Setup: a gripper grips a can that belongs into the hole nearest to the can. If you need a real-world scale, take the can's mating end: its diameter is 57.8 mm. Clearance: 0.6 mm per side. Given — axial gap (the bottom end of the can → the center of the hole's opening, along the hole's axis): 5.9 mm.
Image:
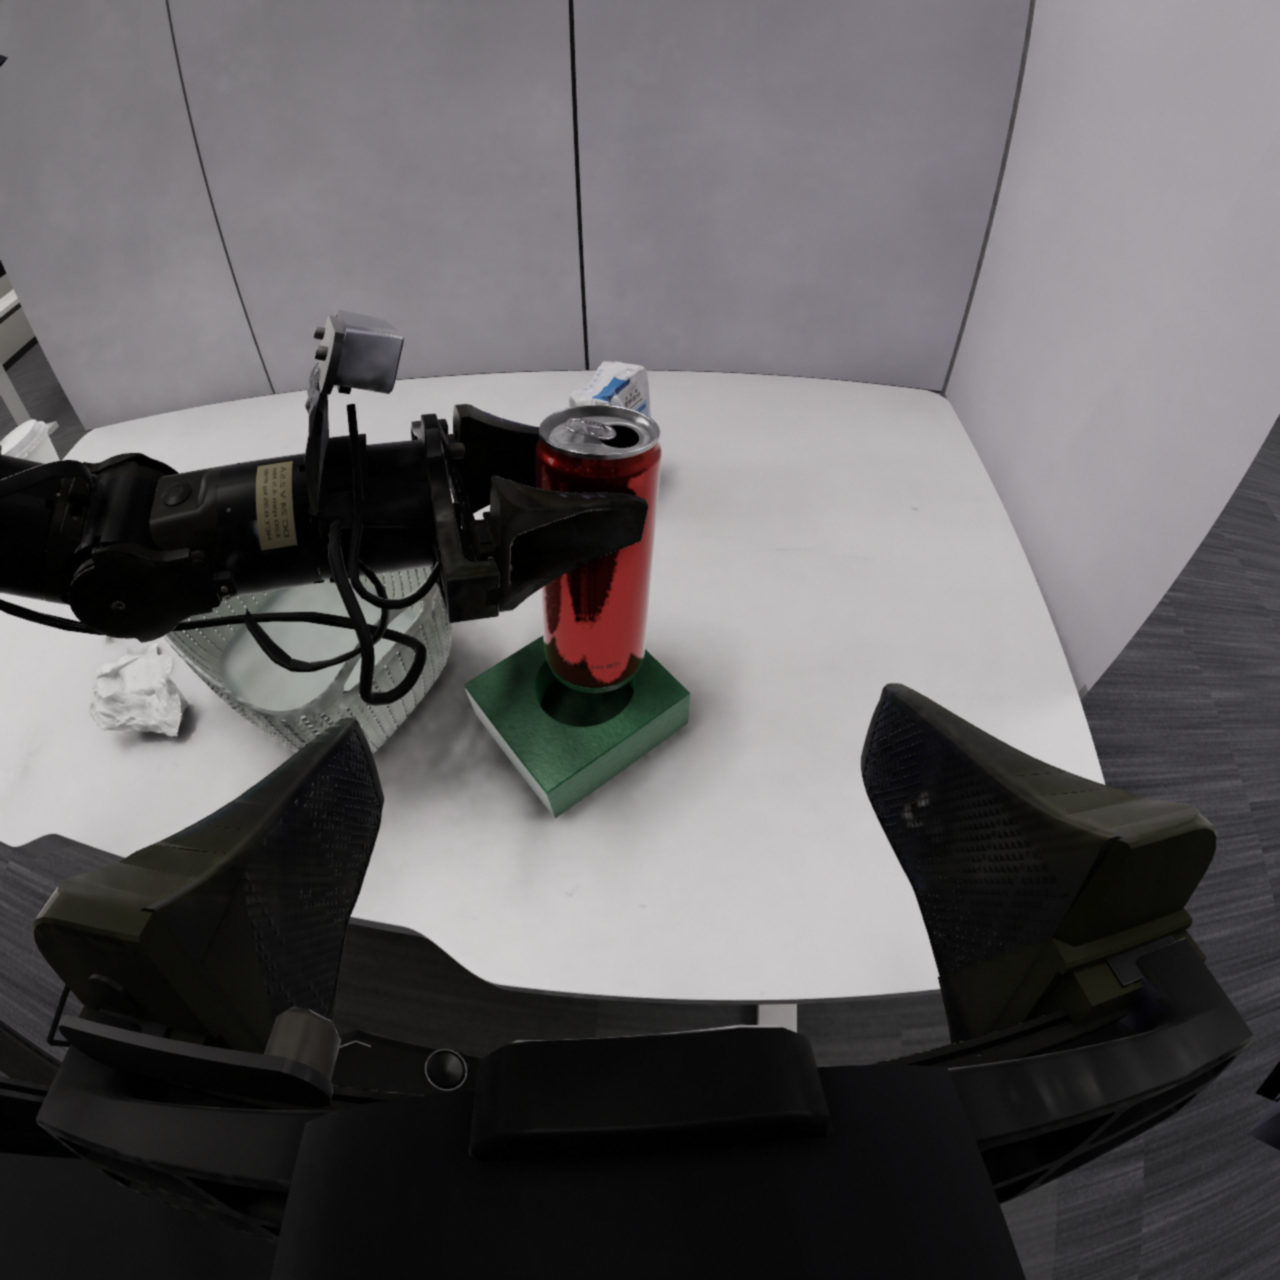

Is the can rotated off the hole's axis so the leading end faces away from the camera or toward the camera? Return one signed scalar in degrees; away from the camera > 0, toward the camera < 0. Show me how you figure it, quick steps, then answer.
If it were straight, the can would be seen about 36° from end-on
It's seen about 45° from end-on
Its rear end leans 45 - 36 = 9° away from the camera, so its leading end points toward the camera
So: -9
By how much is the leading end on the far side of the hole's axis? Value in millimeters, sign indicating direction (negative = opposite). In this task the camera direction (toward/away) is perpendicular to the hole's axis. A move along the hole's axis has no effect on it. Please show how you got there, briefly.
Leading end at (594, 660), hole at (584, 682)
Gap along the axis ≈ 5.9 mm
Pushed straight in, it lands at (595, 666)
Its miss has a component of 14.7 px away from the camera
Scale that way ≈ 1.39 px/mm
Offset = 14.7 / 1.39 = 10.6 mm
So: 10.6
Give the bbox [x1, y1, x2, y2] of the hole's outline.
[534, 642, 634, 726]
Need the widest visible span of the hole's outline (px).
101 px
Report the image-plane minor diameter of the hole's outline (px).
83 px
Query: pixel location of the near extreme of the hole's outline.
(591, 726)
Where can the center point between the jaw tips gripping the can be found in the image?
(618, 485)
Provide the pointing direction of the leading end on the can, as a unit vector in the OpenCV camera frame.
[-0.06, 0.73, 0.68]
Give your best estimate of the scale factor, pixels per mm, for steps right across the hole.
1.7
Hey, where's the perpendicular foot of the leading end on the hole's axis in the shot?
(583, 677)
